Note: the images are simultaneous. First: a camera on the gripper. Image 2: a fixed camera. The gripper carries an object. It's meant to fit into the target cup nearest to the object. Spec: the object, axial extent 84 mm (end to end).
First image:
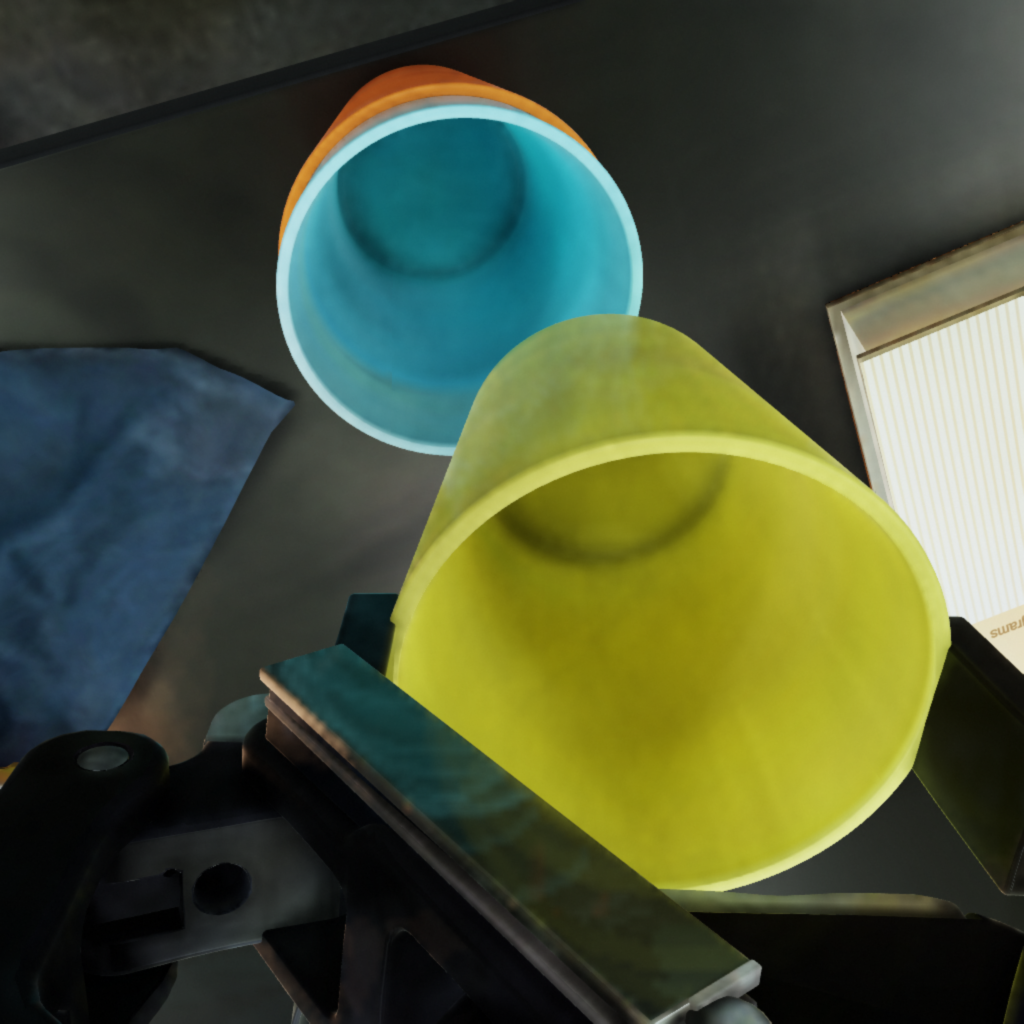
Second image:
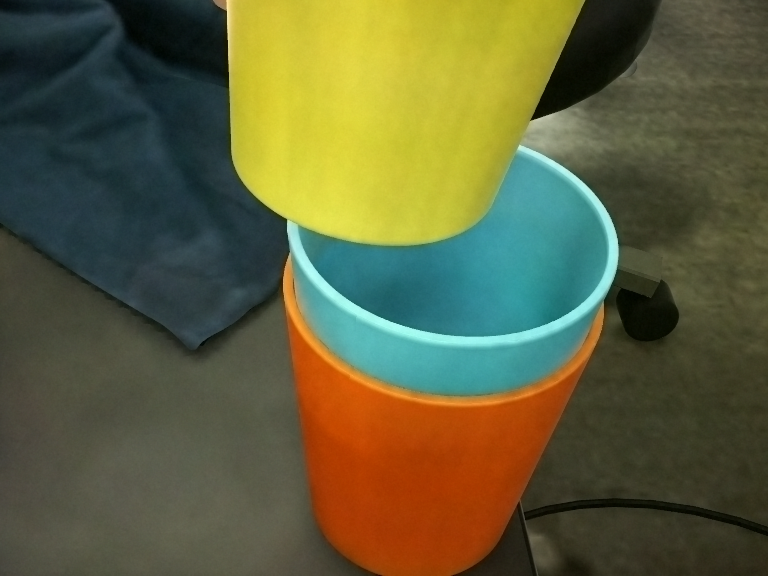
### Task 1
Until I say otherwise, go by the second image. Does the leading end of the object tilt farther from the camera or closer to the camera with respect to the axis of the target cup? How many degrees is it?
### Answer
closer, 6°

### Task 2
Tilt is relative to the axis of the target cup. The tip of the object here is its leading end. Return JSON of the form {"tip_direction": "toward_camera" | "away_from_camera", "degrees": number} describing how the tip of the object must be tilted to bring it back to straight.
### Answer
{"tip_direction": "away_from_camera", "degrees": 6}

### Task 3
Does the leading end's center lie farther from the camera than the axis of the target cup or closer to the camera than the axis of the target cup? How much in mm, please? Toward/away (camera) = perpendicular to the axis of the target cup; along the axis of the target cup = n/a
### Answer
closer, 23.9 mm

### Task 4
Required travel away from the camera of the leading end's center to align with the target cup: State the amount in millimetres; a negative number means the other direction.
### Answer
23.9

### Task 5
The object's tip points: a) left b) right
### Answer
a

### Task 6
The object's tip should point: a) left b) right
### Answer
b
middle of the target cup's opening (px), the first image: (463, 296)
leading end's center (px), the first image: (602, 443)
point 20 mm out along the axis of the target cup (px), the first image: (474, 333)
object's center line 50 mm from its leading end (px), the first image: (633, 570)
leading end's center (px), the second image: (363, 172)
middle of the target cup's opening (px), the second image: (453, 226)
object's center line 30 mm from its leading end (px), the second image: (389, 44)
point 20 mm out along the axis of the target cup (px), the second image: (464, 158)
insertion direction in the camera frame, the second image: [-0.09, 0.74, 0.67]
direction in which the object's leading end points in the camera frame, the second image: [-0.18, 0.79, 0.59]
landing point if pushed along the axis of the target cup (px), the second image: (352, 281)
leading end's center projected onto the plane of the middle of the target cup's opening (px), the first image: (573, 377)

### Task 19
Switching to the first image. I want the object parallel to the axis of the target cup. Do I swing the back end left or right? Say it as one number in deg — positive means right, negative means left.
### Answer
5
